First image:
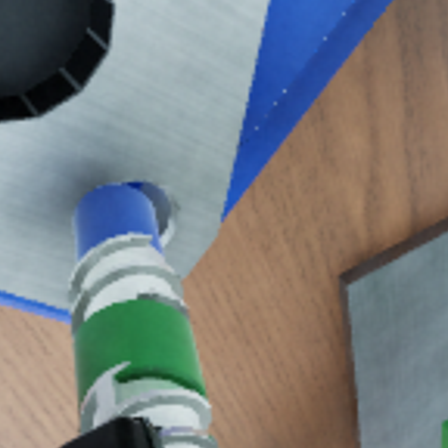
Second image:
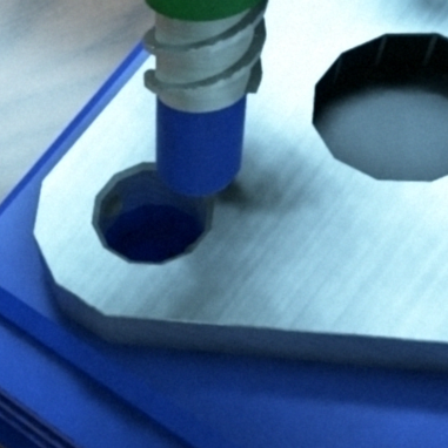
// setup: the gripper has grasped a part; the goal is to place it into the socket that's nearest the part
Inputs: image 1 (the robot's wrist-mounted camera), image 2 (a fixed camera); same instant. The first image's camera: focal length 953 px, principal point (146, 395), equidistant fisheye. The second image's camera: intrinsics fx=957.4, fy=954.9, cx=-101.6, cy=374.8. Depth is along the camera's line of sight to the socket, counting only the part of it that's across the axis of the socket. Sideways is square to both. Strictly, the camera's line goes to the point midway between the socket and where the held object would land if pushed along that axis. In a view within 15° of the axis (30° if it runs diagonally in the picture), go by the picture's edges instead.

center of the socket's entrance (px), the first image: (127, 227)
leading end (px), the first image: (112, 209)
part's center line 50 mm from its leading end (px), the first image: (140, 392)
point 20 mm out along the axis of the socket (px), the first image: (170, 284)
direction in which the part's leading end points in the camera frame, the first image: [-0.11, -0.72, 0.69]
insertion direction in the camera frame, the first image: [-0.43, -0.67, 0.61]
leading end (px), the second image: (197, 175)
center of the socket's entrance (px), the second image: (152, 212)
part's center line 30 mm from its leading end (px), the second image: (203, 37)
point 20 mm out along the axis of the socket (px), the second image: (150, 156)
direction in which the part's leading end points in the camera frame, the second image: [0.20, 0.63, 0.75]
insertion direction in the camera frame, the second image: [0.26, 0.35, 0.90]
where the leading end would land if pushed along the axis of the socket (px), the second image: (196, 186)
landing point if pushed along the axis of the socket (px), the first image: (104, 198)
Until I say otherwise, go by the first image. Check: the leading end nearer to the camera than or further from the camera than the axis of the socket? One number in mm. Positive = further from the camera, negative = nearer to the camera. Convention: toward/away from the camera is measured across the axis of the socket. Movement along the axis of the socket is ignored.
-10.1
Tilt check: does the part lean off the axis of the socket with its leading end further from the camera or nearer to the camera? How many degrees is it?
further, 10.4°
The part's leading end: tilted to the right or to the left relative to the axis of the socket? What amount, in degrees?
right, 15.8°
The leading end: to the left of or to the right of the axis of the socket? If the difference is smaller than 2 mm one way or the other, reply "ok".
ok
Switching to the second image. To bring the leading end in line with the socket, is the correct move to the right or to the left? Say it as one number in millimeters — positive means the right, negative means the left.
-8.5
